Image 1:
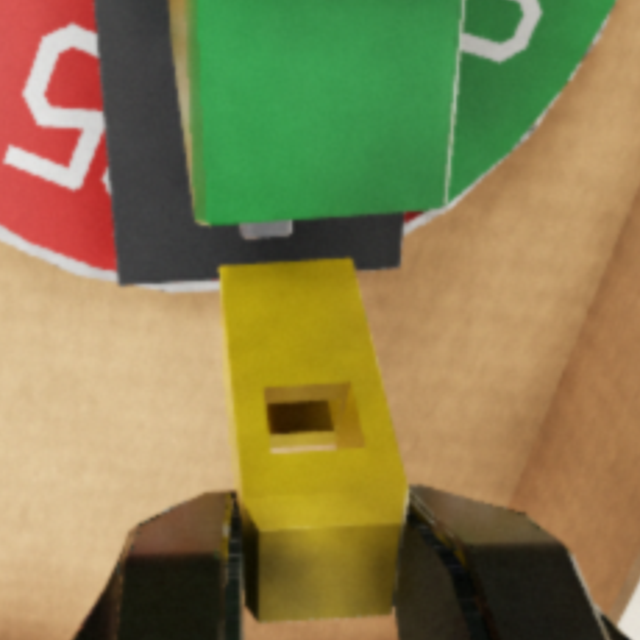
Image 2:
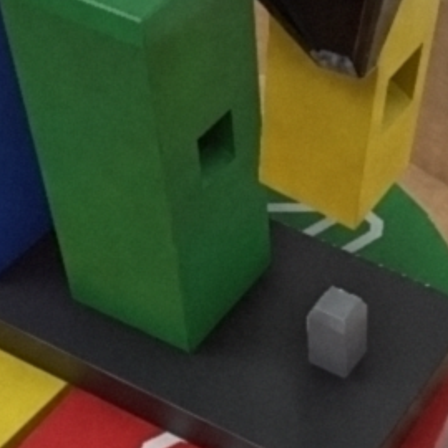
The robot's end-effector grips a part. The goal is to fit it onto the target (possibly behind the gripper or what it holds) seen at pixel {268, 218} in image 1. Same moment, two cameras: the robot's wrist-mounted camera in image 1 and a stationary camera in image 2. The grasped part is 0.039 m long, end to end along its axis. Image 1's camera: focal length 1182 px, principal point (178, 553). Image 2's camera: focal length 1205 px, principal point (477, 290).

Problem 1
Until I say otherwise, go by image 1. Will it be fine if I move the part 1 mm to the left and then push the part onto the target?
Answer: No. That move goes the wrong way. Swing the part's tail end 2 degrees to the right and 6 degrees toward the viewer, pivoting on its leading end. Shift the part 1 mm to the right. Then push it straight on.
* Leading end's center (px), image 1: (284, 316)
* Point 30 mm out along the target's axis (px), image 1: (296, 334)
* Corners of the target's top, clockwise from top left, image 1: (244, 198), (291, 195), (290, 239), (245, 241)
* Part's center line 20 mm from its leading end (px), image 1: (304, 435)
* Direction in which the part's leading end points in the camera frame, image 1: [-0.03, -0.72, 0.70]
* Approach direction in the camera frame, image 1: [-0.04, -0.63, 0.78]
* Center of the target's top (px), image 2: (337, 302)
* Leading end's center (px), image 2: (334, 174)
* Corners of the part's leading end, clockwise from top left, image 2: (316, 120), (408, 166), (354, 231), (257, 182)
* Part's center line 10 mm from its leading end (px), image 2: (341, 117)
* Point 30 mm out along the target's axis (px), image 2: (336, 142)
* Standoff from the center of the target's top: 25 mm
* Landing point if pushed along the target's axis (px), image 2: (336, 306)
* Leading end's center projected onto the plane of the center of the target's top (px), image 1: (262, 221)
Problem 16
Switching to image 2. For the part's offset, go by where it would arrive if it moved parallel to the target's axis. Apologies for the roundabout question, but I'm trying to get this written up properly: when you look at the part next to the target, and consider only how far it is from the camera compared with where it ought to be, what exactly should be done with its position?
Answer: Move it farther from the camera
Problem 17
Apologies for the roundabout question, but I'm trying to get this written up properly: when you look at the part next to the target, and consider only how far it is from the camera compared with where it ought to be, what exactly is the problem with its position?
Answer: It's too close to the camera
